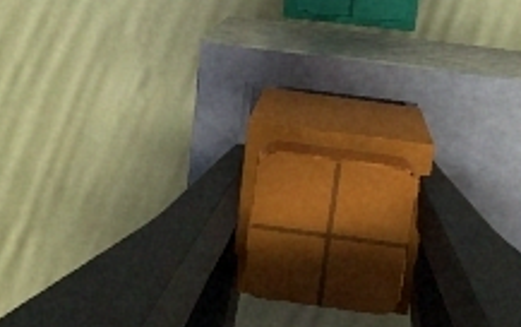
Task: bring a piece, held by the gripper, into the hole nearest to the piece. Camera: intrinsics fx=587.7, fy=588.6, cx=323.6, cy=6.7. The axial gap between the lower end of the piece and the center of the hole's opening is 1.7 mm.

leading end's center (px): x=331, y=172
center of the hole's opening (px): x=320, y=175
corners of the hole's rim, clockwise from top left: x=244, y=81, x=417, y=102, x=394, y=265, x=227, y=244
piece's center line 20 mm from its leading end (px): x=329, y=223
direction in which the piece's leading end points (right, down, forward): [0.03, -0.16, 0.99]
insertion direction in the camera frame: [0.02, -0.13, 0.99]
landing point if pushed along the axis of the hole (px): x=331, y=168
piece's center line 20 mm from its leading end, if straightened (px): x=330, y=220
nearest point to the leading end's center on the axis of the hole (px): x=320, y=178

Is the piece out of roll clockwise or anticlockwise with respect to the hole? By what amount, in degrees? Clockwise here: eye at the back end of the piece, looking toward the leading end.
0 degrees

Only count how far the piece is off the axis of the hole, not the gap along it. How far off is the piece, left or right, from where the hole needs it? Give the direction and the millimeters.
2.2 mm right

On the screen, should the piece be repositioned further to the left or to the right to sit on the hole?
It should be repositioned further to the left.

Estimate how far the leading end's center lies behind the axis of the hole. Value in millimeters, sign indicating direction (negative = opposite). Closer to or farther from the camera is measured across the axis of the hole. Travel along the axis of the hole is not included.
-1.6

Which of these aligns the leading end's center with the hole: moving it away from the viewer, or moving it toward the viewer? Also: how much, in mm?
away, 1.6 mm

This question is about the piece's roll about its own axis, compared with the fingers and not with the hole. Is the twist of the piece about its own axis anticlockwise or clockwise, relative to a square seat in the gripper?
clockwise
